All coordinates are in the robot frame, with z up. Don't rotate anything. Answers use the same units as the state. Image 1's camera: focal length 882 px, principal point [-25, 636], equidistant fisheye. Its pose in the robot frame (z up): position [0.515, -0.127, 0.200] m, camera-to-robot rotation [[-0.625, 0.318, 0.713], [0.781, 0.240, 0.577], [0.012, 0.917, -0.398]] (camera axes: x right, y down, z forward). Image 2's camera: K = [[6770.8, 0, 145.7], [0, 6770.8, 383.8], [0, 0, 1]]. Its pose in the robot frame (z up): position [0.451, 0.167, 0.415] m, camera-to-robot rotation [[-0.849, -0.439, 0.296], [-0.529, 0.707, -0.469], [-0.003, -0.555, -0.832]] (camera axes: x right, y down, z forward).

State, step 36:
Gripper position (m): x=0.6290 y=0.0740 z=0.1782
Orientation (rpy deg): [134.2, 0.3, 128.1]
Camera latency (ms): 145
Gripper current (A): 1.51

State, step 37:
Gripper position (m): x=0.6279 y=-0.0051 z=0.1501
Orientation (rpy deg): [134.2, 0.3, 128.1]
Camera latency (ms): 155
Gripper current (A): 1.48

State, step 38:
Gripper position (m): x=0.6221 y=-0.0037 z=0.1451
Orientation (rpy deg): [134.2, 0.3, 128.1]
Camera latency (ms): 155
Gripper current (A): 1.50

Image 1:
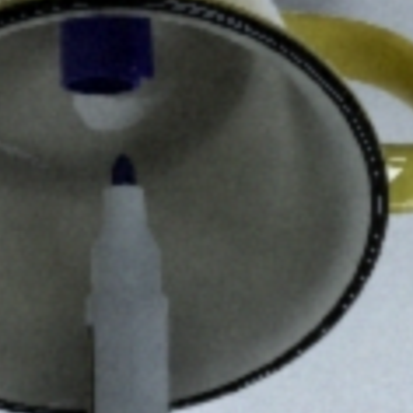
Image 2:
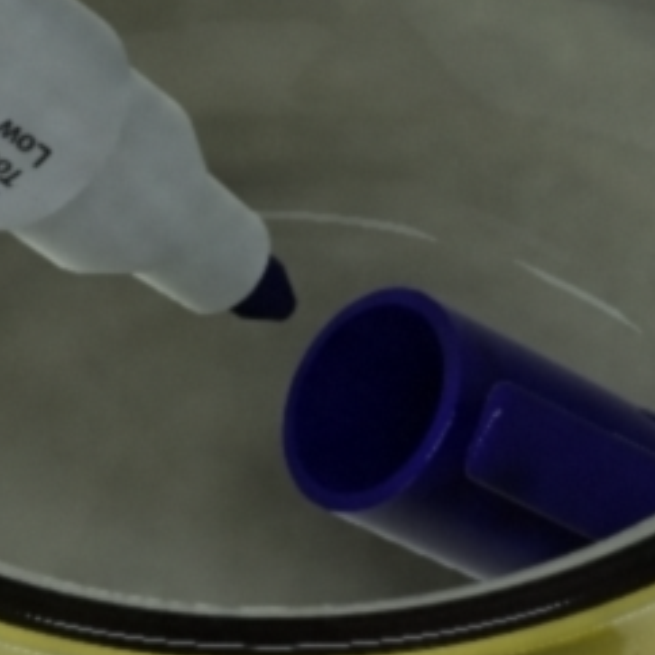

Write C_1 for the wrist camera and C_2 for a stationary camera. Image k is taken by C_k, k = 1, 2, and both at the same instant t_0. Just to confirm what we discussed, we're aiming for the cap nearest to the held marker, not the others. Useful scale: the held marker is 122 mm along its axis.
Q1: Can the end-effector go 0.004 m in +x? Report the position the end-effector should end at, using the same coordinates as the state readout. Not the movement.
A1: x=0.6261 y=-0.0037 z=0.1451
